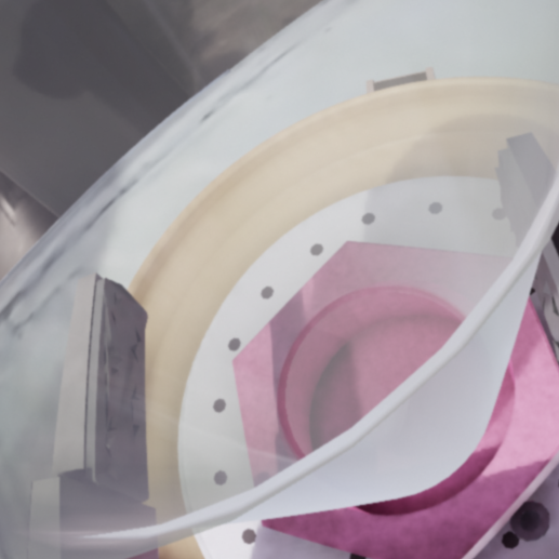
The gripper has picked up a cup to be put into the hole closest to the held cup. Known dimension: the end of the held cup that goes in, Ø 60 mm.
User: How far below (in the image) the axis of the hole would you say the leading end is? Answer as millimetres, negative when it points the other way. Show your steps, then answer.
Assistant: Leading end at (383, 388), hole at (389, 390)
Gap along the axis ≈ 4.9 mm
Pushed straight in, it lands at (388, 393)
Its miss has a component of 2.8 px toward the bottom of the picture
Scale that way ≈ 3.71 px/mm
Offset = 2.8 / 3.71 = 0.8 mm
=> 0.8

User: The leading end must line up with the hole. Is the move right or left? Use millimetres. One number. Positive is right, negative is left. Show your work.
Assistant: Leading end at (383, 388), hole at (389, 390)
Gap along the axis ≈ 4.9 mm
Pushed straight in, it lands at (388, 393)
Its miss has a component of 1.8 px left
Scale that way ≈ 3.78 px/mm
Offset = 1.8 / 3.78 = 0.5 mm
=> 0.5

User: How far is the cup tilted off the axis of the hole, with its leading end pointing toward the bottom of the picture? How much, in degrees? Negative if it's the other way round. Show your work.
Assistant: Leading end at (383, 388)
50 mm back along its center line: (320, 315)
If it were straight, that would be at (310, 305)
The difference has a component of 10.4 px toward the bottom of the picture
At about 5.3 px/mm, that's 10.4 / 5.3 = 2.0 mm
Its upper end leans asin(2.0 / 50) = 2° that way, so its leading end points toward the top of the picture
=> -2

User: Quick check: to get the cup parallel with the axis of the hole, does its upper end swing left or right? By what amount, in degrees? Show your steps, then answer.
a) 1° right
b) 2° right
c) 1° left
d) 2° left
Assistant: Leading end at (383, 388)
50 mm back along its center line: (320, 315)
If it were straight, that would be at (310, 305)
The difference has a component of 10.1 px right
At about 5.48 px/mm, that's 10.1 / 5.48 = 1.8 mm
Its upper end leans asin(1.8 / 50) = 2° that way, so its leading end points left
=> d
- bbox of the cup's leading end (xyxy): [281, 288, 493, 498]
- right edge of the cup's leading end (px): (493, 379)
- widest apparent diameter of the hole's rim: 245 px
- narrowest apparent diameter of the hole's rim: 227 px
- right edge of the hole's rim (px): (514, 379)
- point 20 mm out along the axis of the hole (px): (368, 366)
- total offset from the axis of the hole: 0.9 mm
